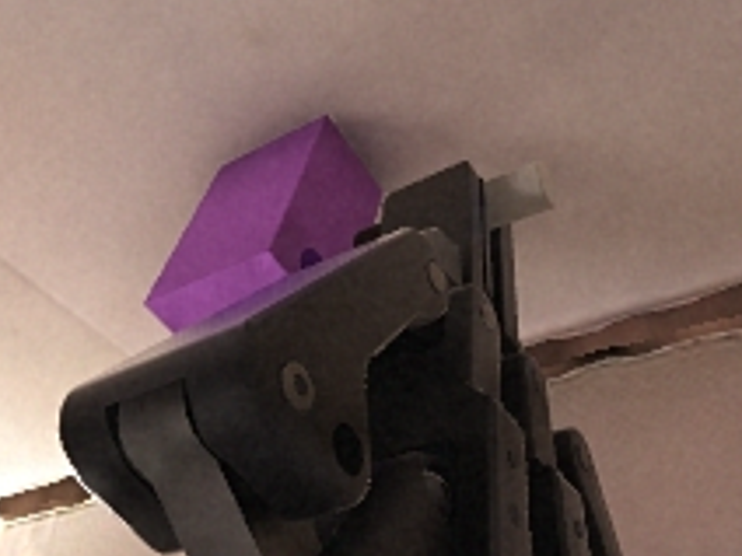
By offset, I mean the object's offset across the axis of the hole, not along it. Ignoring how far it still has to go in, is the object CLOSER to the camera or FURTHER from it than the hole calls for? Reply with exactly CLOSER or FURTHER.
CLOSER
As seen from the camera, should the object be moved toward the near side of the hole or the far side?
far
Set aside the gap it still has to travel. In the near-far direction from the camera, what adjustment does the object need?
Move it farther from the camera.
